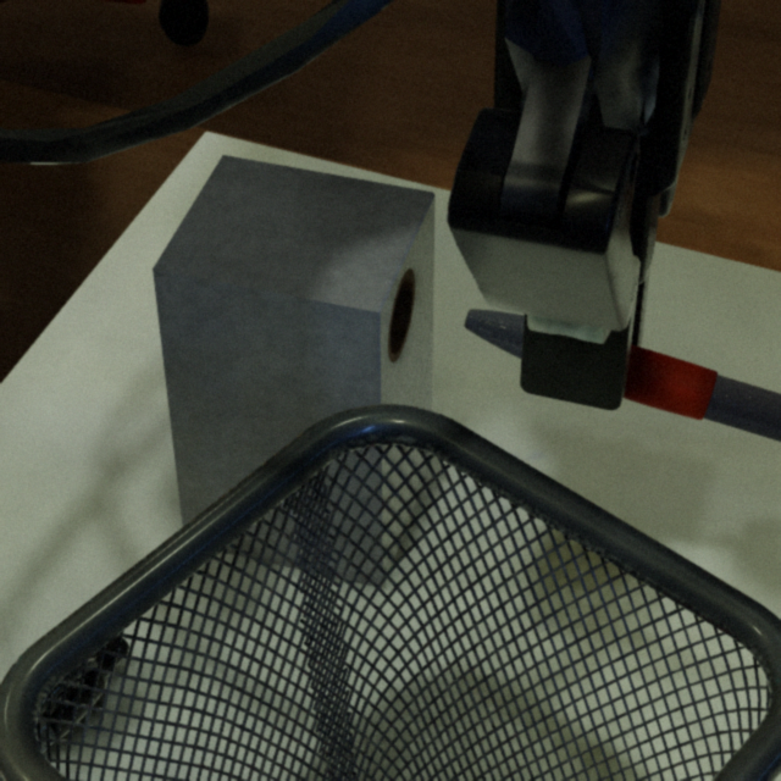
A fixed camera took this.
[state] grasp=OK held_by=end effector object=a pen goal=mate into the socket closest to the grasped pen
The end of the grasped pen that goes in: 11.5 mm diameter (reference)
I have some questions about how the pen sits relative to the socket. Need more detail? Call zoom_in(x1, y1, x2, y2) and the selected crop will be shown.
zoom_in(370, 200, 560, 390)
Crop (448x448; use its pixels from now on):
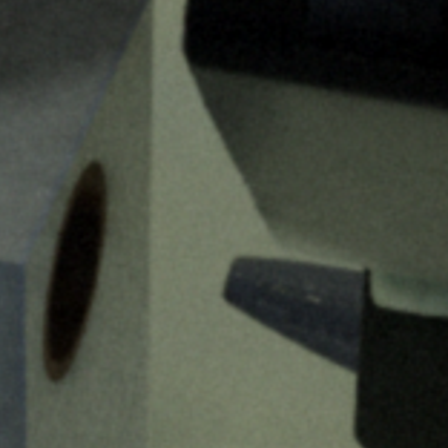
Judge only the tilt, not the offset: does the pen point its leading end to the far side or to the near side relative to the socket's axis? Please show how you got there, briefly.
If it were straight, the pen would be seen about 80° from end-on
It's seen about 85° from end-on
Its tail end leans 85 - 80 = 5° to the far side, so its leading end points to the near side
=> Near side
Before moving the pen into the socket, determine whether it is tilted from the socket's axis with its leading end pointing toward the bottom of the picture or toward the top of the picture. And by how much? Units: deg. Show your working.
Leading end at (228, 277)
10 mm back along its center line: (332, 310)
If it were straight, that would be at (334, 297)
The difference has a component of 12.9 px toward the bottom of the picture
At about 10.98 px/mm, that's 12.9 / 10.98 = 1.2 mm
Its tail end leans asin(1.2 / 10) = 7° that way, so its leading end points toward the top of the picture
=> 7° up
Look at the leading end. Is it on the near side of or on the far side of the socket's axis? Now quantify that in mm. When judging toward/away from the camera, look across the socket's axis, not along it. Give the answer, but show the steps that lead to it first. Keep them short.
Leading end at (228, 277), socket at (75, 272)
Gap along the axis ≈ 12.9 mm
Pushed straight in, it lands at (92, 251)
Its miss has a component of 12.9 px to the far side
Scale that way ≈ 2.33 px/mm
Offset = 12.9 / 2.33 = 5.5 mm
=> 5.5 mm to the far side
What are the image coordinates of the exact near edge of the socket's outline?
(55, 268)
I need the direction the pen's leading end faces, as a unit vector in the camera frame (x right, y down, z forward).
[-0.95, -0.31, 0.11]
